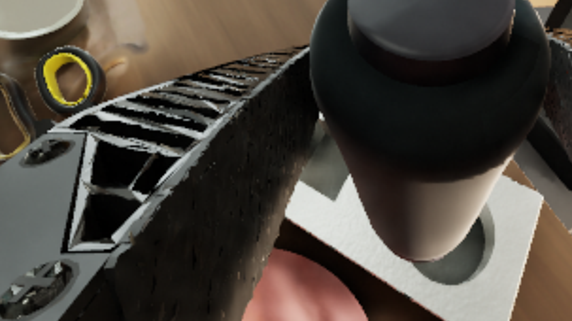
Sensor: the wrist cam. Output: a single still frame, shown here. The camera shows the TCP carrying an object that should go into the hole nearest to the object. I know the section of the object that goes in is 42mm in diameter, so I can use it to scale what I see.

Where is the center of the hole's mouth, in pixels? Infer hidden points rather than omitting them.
(447, 227)

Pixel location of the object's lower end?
(418, 210)

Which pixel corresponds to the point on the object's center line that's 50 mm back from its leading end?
(421, 164)

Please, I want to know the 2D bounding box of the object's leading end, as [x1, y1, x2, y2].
[373, 163, 464, 264]

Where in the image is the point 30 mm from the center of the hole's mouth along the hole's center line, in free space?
(453, 217)

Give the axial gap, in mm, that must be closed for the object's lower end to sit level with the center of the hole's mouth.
Can't tell exactly when looking along the axis: roughly 9 to 31 mm. A side view would settle it.

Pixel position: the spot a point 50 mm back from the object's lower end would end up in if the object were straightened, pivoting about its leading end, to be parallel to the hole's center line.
(423, 184)

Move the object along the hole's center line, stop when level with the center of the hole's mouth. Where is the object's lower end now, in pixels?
(417, 219)

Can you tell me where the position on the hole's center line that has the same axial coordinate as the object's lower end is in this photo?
(452, 218)

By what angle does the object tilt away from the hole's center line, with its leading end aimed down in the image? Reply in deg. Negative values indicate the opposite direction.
+7

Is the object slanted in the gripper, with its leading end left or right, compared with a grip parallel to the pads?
left

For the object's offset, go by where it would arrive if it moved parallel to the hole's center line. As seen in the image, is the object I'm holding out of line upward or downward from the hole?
upward

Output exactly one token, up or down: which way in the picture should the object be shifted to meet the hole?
down
